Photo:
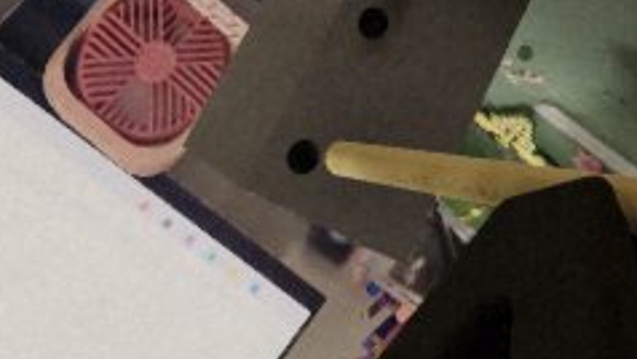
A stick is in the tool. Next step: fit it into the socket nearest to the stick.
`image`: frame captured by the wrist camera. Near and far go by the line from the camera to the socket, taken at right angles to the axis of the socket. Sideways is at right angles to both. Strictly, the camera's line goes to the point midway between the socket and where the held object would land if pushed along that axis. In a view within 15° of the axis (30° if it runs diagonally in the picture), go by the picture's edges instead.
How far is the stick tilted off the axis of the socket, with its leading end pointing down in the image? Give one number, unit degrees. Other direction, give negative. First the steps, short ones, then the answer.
Leading end at (339, 157)
30 mm back along its center line: (436, 173)
If it were straight, that would be at (430, 202)
The difference has a component of 28.0 px up in the image
At about 7.67 px/mm, that's 28.0 / 7.67 = 3.7 mm
Its rear end leans asin(3.7 / 30) = 7° that way, so its leading end points down in the image
Answer: 7
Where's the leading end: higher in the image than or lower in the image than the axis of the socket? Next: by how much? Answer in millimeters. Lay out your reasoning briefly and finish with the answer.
Leading end at (339, 157), socket at (303, 157)
Gap along the axis ≈ 13.7 mm
Pushed straight in, it lands at (307, 142)
Its miss has a component of 14.7 px up in the image
Scale that way ≈ 5.86 px/mm
Offset = 14.7 / 5.86 = 2.5 mm
Answer: 2.5 mm higher
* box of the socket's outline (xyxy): [286, 139, 320, 174]
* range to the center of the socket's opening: 16.0 cm
